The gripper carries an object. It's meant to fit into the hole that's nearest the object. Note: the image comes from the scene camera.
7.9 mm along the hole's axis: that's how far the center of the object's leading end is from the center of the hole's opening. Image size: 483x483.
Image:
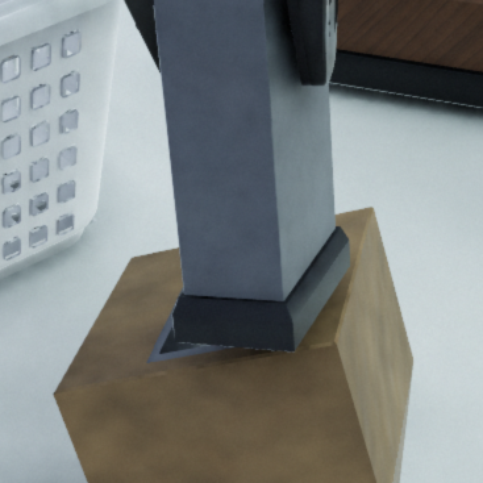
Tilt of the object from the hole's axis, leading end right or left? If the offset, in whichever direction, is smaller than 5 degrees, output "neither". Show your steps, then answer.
Leading end at (265, 303)
50 mm back along its center line: (247, 71)
If it were straight, that would be at (196, 79)
The difference has a component of 51.2 px right
At about 5.18 px/mm, that's 51.2 / 5.18 = 9.9 mm
Its tail end leans asin(9.9 / 50) = 11° that way, so its leading end points left
Final answer: left
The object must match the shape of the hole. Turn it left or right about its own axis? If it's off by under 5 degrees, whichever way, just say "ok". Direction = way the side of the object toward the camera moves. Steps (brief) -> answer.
Across its leading end, its midline runs from (209, 299) to (324, 307)
Matched to the hole, that would run from (206, 303) to (326, 303)
So it's rolled about 8° left
Final answer: right
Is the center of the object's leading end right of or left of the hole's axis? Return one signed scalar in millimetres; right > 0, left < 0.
4.5
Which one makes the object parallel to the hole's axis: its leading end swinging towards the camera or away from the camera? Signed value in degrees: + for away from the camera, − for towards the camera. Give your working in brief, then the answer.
If it were straight, the object would be seen about 67° from end-on
It's seen about 65° from end-on
Its tail end leans 67 - 65 = 2° towards the camera, so its leading end points away from the camera
Final answer: -2
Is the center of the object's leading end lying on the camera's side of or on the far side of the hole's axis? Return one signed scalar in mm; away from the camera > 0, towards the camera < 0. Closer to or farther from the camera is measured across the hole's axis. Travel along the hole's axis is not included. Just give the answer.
-26.7
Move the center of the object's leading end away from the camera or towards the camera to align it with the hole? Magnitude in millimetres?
away, 26.7 mm
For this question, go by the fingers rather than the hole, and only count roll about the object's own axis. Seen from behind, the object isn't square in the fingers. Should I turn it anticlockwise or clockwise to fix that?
anticlockwise
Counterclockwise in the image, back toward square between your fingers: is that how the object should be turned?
Yes
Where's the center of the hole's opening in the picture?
(241, 295)
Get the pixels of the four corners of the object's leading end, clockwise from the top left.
(240, 260), (350, 266), (294, 352), (174, 343)
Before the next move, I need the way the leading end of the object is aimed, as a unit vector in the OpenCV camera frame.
[0.13, 0.86, 0.49]
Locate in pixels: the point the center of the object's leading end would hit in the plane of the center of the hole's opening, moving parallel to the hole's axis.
(275, 335)
